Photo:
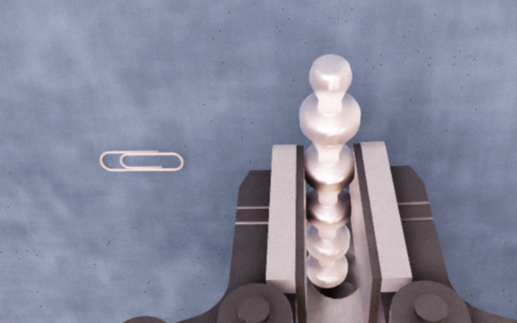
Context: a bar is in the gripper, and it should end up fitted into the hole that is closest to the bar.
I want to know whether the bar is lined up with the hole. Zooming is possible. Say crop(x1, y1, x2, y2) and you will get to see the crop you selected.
crop(270, 170, 410, 310)
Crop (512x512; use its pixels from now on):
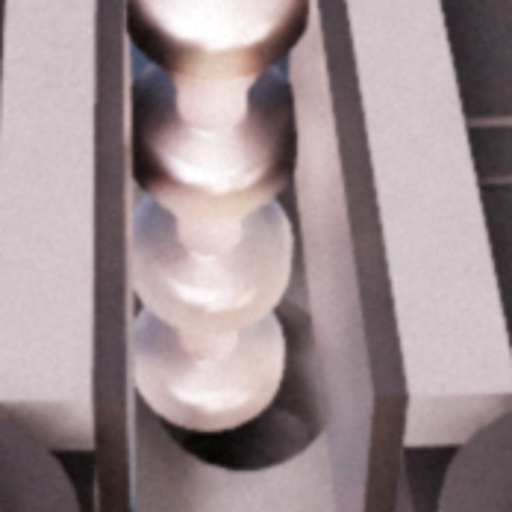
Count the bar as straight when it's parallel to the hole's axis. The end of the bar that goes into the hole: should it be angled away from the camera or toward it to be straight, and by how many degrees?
Away from the camera, 8°
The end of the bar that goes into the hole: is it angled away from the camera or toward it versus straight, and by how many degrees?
Toward the camera, 8°
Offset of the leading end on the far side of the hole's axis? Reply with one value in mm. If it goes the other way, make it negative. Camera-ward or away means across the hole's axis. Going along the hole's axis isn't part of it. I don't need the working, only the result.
0
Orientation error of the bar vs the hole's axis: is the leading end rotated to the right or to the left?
Left
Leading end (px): (206, 365)
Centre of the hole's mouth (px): (242, 377)
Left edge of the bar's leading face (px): (131, 370)
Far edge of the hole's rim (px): (232, 287)
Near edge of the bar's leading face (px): (215, 435)
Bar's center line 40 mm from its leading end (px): (211, 74)
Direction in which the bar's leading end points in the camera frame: [0.08, 0.59, 0.80]
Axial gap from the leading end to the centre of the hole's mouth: 2 mm
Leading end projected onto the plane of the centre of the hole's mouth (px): (208, 374)
